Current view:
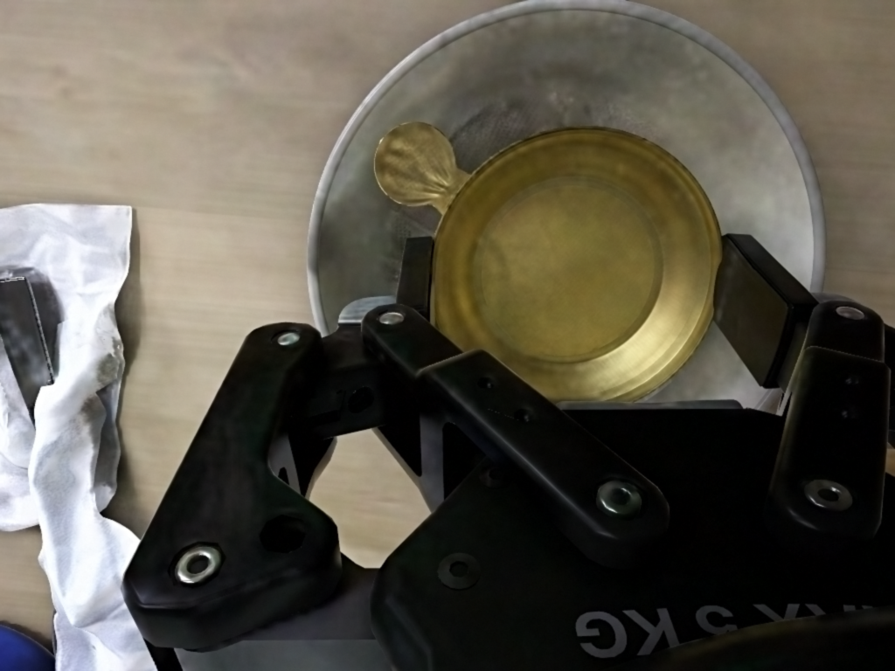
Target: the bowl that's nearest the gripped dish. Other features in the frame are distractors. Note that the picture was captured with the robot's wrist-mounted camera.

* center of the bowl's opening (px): [560, 276]
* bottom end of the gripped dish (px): [567, 273]
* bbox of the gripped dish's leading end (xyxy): [462, 165, 672, 371]
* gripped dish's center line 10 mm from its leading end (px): [574, 281]
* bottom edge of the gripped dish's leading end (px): [561, 372]
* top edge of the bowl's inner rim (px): [570, 7]
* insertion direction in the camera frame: [0.07, -0.22, 0.97]
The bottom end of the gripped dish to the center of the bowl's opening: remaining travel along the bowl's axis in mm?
Unclear when looking along the axis: about 0 to 14 mm. A side view would help.
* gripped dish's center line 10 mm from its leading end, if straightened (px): [572, 278]
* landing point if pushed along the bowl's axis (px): [564, 271]
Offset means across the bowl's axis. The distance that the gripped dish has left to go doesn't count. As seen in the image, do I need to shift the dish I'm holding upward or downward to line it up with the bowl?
downward
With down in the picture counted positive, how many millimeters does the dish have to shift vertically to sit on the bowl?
1.6 mm
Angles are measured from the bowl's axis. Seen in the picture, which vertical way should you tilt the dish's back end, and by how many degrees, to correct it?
Up, 4°
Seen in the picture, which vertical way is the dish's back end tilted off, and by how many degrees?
Down, 4°
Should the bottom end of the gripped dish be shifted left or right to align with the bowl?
left
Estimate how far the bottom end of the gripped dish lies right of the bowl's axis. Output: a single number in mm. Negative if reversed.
1.2
